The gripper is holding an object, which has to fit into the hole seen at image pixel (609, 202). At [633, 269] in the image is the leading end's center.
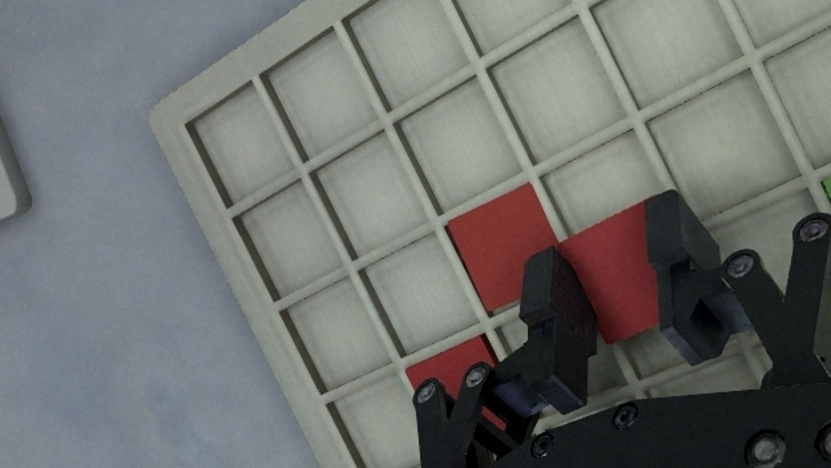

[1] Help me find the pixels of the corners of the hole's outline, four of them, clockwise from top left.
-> [537, 177], [633, 126], [684, 229], [586, 275]
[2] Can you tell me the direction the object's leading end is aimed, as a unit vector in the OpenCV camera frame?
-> [0.37, -0.22, 0.91]
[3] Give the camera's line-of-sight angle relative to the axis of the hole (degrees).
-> 16 degrees
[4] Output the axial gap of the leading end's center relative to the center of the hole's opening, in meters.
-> 0.015 m
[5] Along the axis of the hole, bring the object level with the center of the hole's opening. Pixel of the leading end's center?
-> [647, 257]
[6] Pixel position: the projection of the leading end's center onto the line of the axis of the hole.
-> [593, 211]
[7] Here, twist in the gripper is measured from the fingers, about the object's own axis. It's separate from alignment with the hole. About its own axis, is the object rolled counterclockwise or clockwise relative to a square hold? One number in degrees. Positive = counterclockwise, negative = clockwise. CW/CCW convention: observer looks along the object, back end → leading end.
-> 1
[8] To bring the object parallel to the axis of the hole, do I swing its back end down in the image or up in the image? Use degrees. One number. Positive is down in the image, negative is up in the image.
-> -2
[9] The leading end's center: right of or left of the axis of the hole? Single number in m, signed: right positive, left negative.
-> 0.009
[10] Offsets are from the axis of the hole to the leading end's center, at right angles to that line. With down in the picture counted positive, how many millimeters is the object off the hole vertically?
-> 13 mm
